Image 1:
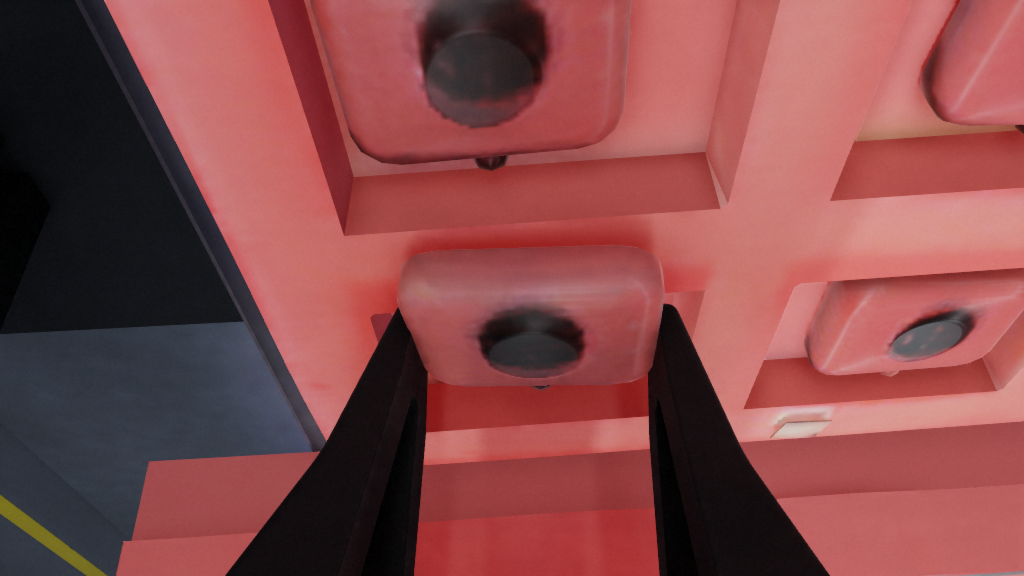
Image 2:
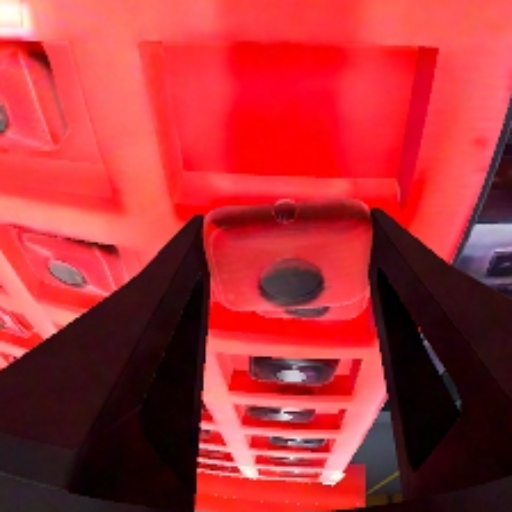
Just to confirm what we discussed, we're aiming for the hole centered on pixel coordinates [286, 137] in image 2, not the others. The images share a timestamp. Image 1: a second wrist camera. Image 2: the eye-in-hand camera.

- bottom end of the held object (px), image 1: (534, 301)
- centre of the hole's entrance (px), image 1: (538, 370)
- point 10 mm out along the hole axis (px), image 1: (542, 413)
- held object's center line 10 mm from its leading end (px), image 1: (533, 354)
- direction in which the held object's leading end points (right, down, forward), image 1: [0.03, -0.85, 0.53]
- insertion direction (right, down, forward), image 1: [-0.06, -0.79, 0.61]
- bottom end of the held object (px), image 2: (288, 248)
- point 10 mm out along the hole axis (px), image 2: (283, 167)
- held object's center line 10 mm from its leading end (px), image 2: (290, 277)
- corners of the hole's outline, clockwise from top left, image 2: (136, 39), (440, 45), (404, 213), (170, 204)
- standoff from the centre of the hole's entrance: 5.9 mm
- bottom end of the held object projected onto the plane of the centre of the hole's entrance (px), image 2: (290, 231)
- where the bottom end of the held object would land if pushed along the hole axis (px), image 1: (531, 273)

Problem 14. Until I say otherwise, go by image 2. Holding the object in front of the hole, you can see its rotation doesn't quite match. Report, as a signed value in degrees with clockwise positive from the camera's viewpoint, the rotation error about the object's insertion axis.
-3.6 degrees

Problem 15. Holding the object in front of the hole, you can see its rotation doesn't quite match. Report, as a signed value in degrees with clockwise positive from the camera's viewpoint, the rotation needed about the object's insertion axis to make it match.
+3.6 degrees

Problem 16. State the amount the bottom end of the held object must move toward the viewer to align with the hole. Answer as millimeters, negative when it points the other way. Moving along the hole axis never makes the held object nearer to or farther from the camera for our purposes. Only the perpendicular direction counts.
32.1

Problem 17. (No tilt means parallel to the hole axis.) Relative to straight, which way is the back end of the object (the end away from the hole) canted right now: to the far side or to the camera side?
Camera side

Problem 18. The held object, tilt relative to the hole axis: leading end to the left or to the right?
left

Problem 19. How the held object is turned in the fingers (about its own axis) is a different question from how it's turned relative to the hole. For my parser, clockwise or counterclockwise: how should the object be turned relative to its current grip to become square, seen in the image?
clockwise

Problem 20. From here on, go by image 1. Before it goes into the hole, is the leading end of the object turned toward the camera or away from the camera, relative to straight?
toward
